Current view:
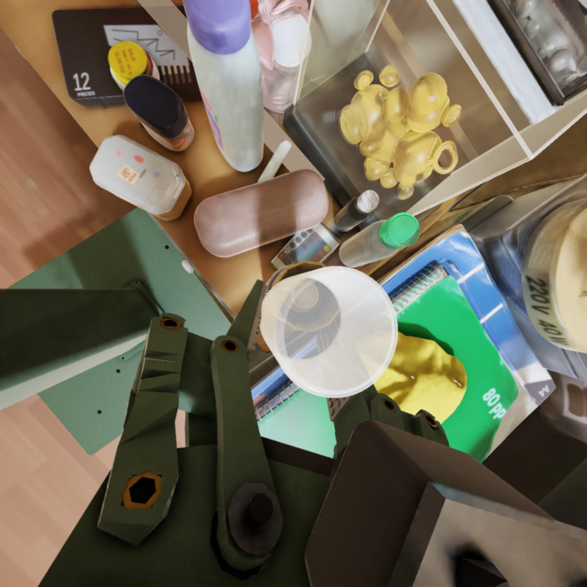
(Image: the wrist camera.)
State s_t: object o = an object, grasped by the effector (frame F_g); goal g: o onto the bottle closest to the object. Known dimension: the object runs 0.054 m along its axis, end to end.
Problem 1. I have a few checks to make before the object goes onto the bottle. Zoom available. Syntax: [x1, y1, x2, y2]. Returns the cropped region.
[200, 230, 400, 430]
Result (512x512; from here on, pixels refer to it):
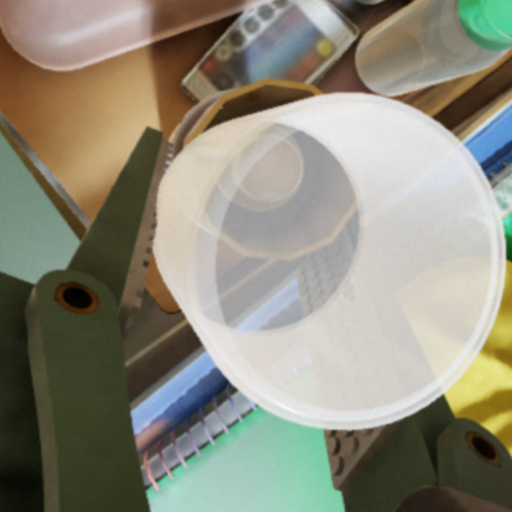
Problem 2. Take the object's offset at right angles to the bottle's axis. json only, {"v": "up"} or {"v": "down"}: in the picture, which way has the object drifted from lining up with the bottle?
{"v": "down"}
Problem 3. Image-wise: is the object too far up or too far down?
Too far down
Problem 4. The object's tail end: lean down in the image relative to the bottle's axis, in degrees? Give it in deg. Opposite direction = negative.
-1
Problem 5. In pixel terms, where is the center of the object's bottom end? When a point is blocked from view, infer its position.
(261, 225)
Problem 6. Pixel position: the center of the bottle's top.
(278, 169)
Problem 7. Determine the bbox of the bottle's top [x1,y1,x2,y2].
[187, 79, 365, 259]
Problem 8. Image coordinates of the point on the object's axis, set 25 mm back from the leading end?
(295, 238)
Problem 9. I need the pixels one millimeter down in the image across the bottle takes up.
4.5
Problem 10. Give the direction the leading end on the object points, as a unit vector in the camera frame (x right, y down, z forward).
[-0.21, 0.00, 0.98]
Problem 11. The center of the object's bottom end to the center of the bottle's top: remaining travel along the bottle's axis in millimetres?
Unclear from nearly end-on: probably 0 to 10 mm. A side view would settle it.
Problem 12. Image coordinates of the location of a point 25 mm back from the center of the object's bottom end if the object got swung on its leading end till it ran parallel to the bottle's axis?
(283, 242)
